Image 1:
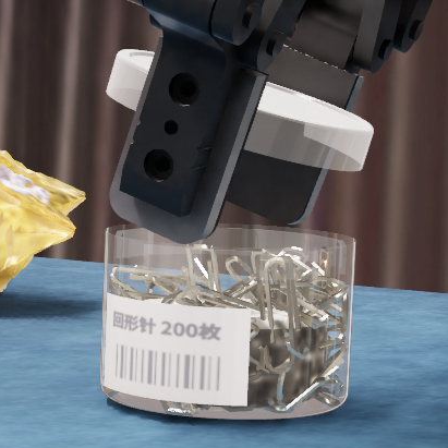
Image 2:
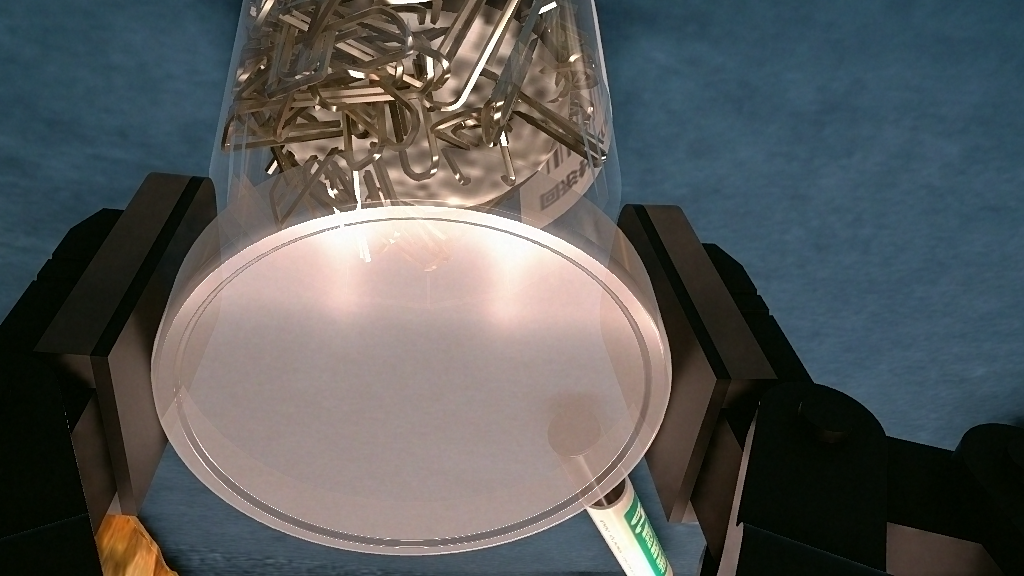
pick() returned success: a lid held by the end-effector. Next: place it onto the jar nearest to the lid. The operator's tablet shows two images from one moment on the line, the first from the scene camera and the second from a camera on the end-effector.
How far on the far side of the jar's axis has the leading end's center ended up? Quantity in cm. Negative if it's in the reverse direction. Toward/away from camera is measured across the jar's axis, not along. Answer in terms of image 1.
0.0
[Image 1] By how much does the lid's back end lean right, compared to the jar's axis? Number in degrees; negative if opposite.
+14
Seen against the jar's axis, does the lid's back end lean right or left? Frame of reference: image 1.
right
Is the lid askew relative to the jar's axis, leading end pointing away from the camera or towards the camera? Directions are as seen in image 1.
away
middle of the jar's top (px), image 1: (230, 238)
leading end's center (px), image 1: (234, 128)
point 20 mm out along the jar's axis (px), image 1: (234, 145)
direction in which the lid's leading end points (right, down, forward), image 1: [-0.29, 0.94, 0.18]
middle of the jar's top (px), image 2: (420, 202)
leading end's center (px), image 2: (419, 354)
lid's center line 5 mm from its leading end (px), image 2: (418, 384)
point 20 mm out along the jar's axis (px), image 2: (418, 327)
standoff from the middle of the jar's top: 2.4 cm
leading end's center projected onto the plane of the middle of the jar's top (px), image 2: (421, 203)
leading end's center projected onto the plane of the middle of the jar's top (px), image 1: (229, 238)
